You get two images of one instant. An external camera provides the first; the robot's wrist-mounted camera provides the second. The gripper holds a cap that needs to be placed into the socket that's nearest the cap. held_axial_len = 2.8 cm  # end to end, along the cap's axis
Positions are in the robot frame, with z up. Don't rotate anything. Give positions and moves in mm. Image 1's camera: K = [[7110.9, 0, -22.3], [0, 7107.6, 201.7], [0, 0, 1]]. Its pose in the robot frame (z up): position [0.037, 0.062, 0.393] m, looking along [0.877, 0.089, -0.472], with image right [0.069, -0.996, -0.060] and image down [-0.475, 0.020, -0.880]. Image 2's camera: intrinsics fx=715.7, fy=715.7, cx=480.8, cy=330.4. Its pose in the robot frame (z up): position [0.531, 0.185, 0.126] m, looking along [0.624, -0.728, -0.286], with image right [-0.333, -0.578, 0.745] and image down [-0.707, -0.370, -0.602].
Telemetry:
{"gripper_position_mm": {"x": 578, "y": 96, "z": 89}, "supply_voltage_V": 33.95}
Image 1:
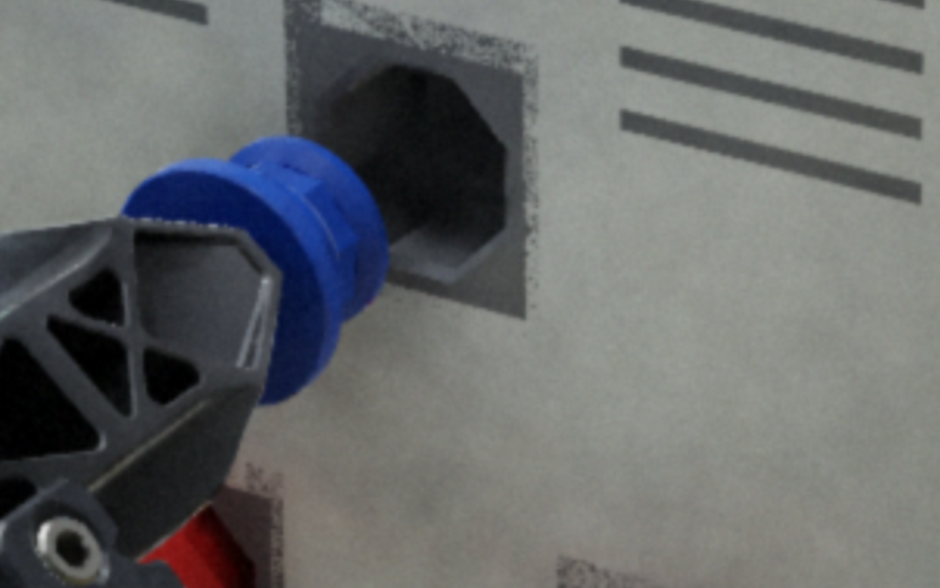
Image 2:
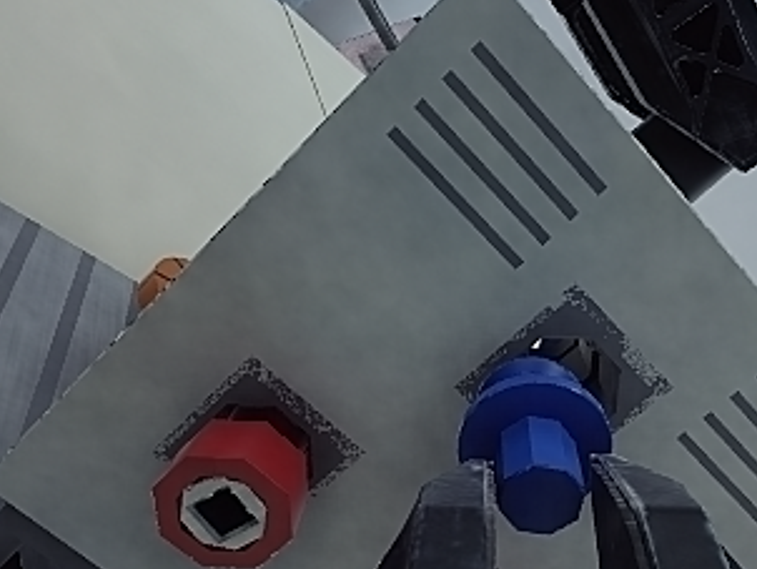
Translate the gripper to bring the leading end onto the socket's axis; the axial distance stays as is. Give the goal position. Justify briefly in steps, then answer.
Now at {"x": 578, "y": 96, "z": 89}
Move by {"x": -3, "y": -4, "z": 4}
x: 578 - 3 = 575
y: 96 - 4 = 92
z: 89 + 4 = 93
Answer: {"x": 575, "y": 92, "z": 93}
